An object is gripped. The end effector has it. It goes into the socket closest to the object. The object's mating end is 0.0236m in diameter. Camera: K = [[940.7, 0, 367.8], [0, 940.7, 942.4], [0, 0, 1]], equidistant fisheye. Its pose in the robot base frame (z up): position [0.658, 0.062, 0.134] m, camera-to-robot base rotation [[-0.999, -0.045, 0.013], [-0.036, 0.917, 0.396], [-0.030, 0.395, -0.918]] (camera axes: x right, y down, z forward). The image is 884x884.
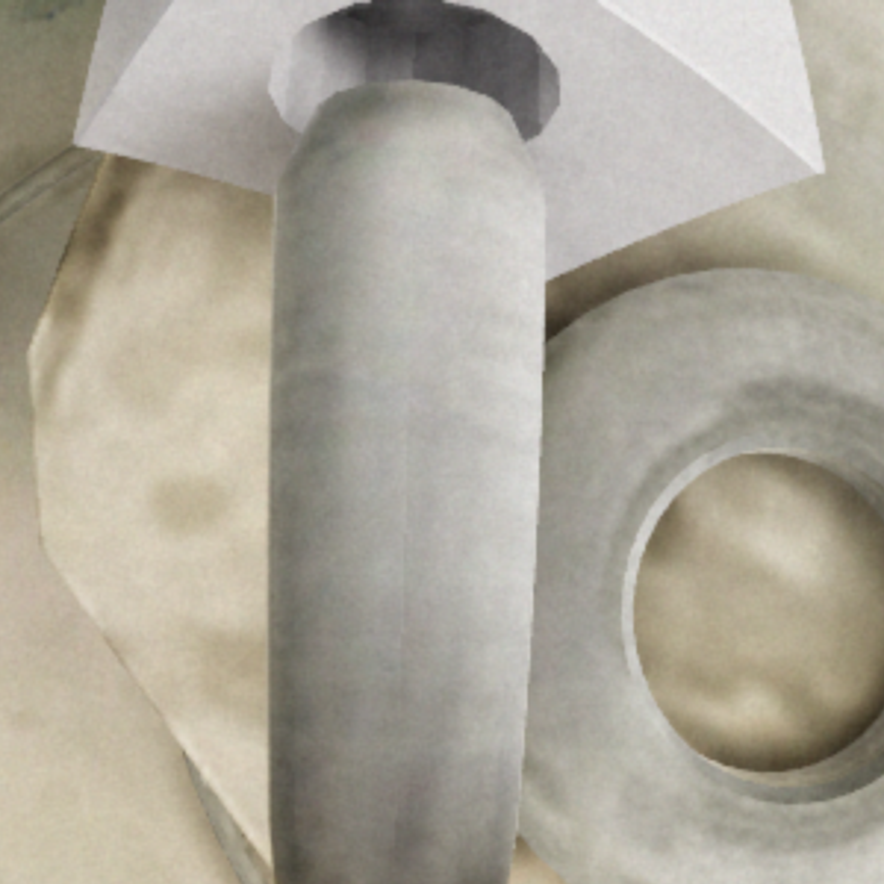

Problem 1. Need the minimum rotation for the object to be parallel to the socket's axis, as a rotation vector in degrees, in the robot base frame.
[15, 0, -1]
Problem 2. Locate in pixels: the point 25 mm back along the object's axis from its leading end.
(406,367)
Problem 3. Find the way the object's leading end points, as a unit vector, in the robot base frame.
[0.01, -1.00, 0.02]
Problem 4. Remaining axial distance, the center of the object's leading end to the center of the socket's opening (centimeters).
0.39 cm
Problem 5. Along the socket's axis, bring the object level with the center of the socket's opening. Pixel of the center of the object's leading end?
(412,92)
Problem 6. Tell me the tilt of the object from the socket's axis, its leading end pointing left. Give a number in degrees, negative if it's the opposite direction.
1
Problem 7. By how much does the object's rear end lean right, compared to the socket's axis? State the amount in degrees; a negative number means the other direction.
1
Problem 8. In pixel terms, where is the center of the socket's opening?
(414,91)
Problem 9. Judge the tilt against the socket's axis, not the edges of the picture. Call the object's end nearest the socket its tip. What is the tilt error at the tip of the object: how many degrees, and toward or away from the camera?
15° toward the camera
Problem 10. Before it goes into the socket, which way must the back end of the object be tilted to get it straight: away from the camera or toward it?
The back end must be tilted 15° toward the camera.
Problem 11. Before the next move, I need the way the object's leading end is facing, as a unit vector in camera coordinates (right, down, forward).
[0.02, -0.91, -0.42]
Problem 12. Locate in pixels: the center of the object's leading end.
(411,121)
